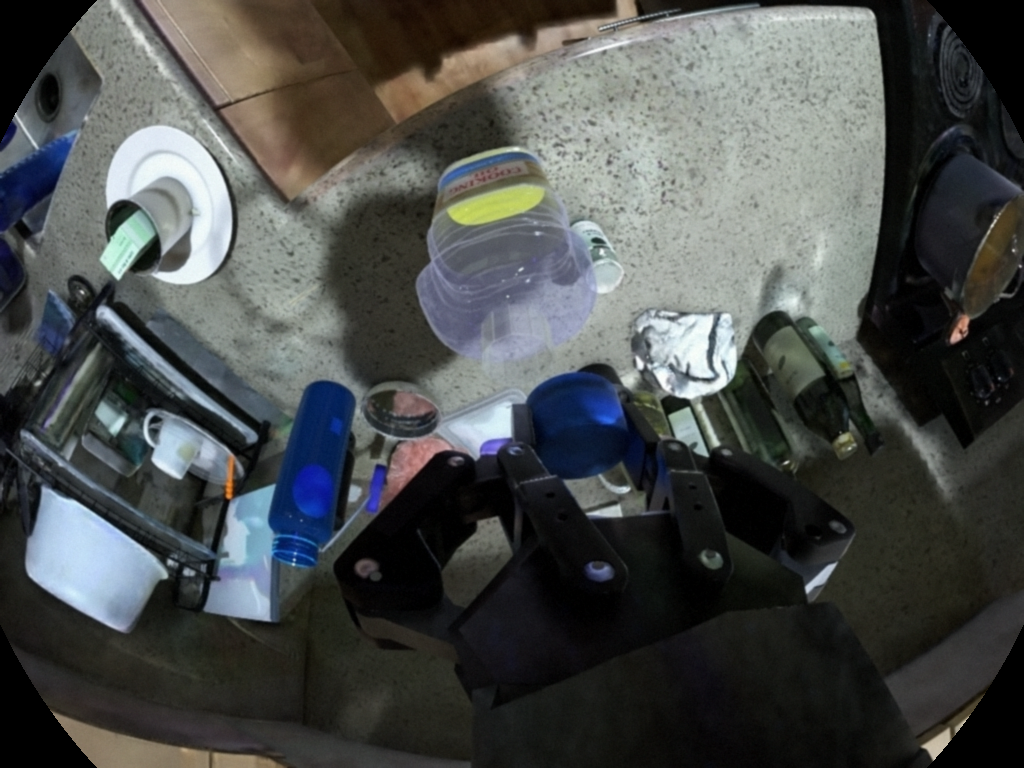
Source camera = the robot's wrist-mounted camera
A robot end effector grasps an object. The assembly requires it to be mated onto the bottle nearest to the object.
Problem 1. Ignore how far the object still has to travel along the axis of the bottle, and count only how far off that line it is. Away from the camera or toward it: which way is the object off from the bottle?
away
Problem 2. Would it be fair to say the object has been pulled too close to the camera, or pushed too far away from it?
pushed
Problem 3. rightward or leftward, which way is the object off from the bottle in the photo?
rightward
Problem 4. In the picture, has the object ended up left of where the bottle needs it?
No
